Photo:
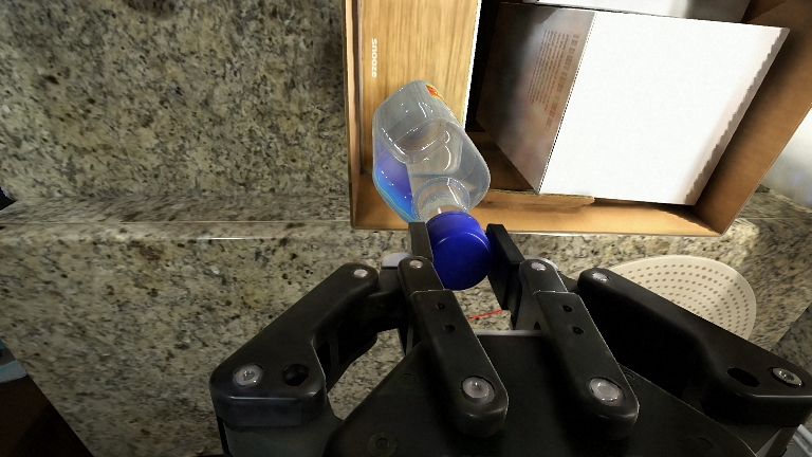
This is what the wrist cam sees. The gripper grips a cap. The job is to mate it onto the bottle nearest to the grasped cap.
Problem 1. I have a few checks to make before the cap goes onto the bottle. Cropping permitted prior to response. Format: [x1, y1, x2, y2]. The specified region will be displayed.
[380, 160, 520, 300]
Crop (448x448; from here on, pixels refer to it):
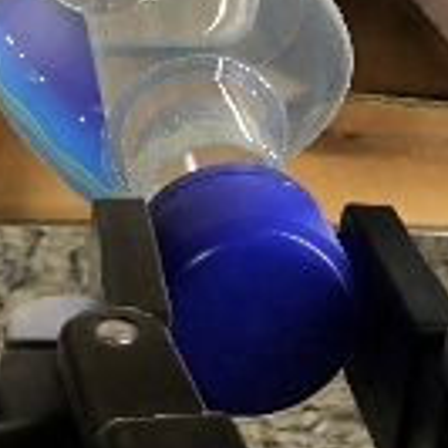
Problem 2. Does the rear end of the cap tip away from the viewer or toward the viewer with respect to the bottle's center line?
toward
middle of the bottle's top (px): (214, 206)
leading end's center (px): (228, 257)
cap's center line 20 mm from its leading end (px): (251, 323)
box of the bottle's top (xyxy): [135, 135, 294, 271]
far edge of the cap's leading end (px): (255, 342)
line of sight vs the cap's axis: 27 degrees
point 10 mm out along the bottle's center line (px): (225, 241)
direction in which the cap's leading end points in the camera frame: [-0.04, -0.40, 0.91]
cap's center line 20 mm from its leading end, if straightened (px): (255, 342)
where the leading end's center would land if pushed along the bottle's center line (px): (211, 206)
